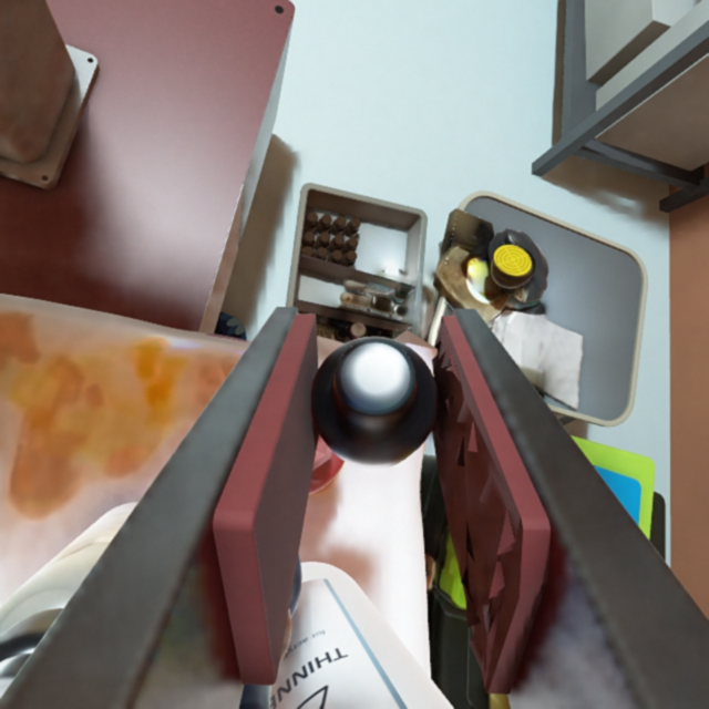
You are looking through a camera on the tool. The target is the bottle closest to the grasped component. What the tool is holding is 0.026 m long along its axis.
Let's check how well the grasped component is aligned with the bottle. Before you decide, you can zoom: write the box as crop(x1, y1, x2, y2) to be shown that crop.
crop(200, 240, 590, 630)
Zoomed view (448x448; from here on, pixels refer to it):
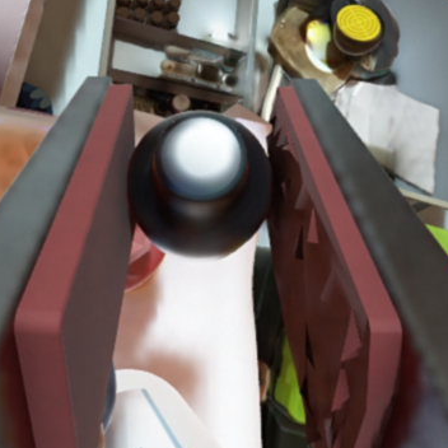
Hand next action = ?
Swing the grasped component's rear end 17° to the right and 9° toward the bottom of the picture, pivoting on its leading end. Shift the grasped component 5 mm to the left and 7 mm toward the bottom of the picture. Then slide it straight on.
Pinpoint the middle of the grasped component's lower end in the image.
x=198, y=198
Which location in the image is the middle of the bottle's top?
x=121, y=230
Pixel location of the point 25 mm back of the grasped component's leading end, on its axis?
x=200, y=162
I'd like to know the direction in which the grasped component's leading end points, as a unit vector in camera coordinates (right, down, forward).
[0.03, 0.27, 0.96]
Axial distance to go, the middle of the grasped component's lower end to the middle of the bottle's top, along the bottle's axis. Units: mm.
Hard to tell when looking along the axis: probably 34 to 47 mm. A look from the side would help.
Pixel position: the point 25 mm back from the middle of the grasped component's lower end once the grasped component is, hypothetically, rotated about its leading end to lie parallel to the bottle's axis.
x=271, y=198
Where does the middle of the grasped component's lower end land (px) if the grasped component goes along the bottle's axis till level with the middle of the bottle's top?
x=146, y=198
